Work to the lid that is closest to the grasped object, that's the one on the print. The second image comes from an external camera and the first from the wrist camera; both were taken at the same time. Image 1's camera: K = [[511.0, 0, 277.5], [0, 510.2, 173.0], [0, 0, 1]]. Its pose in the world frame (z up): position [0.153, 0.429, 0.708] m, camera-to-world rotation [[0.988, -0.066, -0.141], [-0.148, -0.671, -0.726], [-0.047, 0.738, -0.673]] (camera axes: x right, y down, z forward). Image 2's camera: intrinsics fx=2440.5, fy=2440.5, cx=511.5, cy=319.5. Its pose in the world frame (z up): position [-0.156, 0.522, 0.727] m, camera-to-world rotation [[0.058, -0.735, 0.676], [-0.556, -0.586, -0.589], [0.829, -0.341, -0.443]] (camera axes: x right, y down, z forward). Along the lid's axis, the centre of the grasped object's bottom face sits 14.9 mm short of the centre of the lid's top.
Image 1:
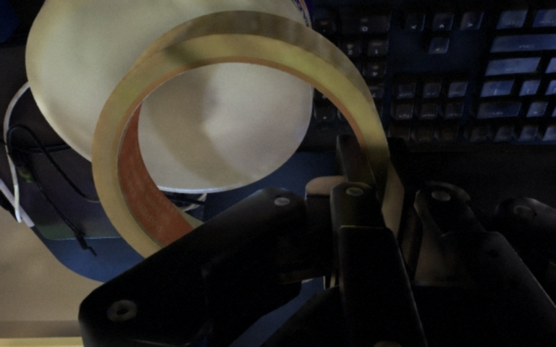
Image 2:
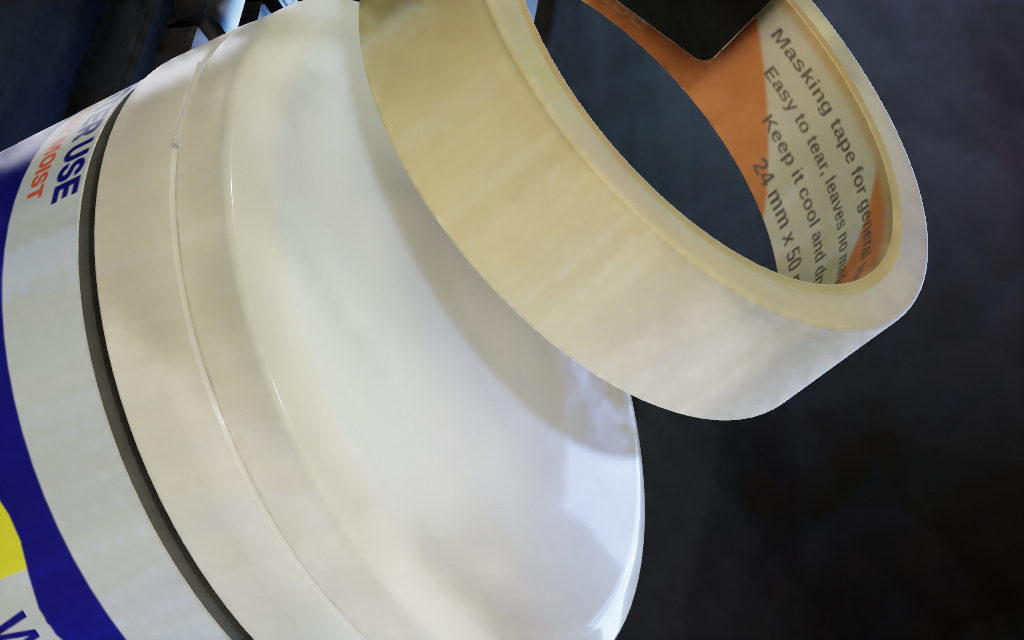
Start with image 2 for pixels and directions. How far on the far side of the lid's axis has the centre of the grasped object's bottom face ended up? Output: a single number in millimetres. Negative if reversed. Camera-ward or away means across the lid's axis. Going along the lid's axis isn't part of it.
26.8
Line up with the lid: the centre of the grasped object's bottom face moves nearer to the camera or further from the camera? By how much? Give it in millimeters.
26.8 mm nearer
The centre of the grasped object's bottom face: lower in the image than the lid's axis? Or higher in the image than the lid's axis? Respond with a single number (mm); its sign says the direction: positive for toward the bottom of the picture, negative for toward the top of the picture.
-14.0
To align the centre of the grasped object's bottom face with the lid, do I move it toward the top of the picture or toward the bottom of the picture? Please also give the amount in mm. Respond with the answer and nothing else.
14.0 mm down
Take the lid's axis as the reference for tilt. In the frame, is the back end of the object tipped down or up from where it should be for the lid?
up
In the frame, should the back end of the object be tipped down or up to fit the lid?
down
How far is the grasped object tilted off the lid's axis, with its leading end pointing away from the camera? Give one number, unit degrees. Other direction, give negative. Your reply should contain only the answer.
8
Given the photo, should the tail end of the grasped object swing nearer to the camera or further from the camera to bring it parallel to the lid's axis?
Further
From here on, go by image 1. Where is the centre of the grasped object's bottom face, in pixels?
[247, 144]
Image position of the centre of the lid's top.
[169, 110]
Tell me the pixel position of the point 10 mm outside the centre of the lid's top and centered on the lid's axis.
[164, 128]
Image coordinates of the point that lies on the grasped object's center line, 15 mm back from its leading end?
[243, 165]
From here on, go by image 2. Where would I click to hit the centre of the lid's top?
[482, 313]
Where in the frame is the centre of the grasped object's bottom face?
[597, 163]
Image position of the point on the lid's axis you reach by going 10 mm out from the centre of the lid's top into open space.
[538, 289]
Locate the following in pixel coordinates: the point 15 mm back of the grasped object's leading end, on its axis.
[662, 106]
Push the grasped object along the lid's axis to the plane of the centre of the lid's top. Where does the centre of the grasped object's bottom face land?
[516, 198]
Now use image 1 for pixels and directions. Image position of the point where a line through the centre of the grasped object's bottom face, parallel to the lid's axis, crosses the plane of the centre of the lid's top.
[250, 116]
